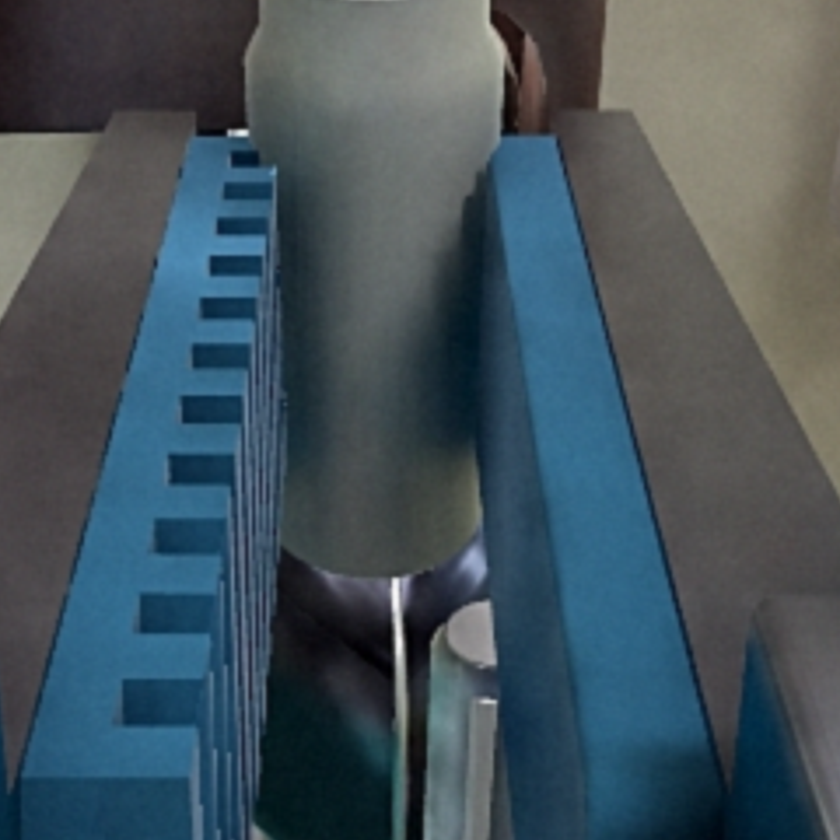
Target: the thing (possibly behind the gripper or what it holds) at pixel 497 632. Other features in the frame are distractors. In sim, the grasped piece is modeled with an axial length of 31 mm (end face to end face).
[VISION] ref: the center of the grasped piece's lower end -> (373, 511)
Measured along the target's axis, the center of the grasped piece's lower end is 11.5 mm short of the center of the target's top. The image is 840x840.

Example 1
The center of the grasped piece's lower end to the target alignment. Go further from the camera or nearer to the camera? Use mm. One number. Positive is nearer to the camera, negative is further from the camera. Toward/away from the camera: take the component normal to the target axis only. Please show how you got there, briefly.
Lower end at (373, 511), target at (497, 632)
Gap along the axis ≈ 11.5 mm
Pushed straight on, it lands at (370, 684)
Its miss has a component of 57.0 px nearer to the camera
Scale that way ≈ 11.68 px/mm
Offset = 57.0 / 11.68 = 4.9 mm
Final answer: -4.9

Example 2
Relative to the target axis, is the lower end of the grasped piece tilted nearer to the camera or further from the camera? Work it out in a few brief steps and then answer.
Lower end at (373, 511)
20 mm back along its center line: (373, 171)
If it were straight, that would be at (378, 150)
The difference has a component of 19.1 px nearer to the camera
At about 9.86 px/mm, that's 19.1 / 9.86 = 1.9 mm
Its upper end leans asin(1.9 / 20) = 5° that way, so its lower end points further from the camera
Final answer: further
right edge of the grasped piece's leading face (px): (481, 515)
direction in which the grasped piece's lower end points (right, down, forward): [0.00, 0.76, 0.65]
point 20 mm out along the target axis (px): (517, 323)
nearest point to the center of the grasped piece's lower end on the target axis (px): (508, 463)
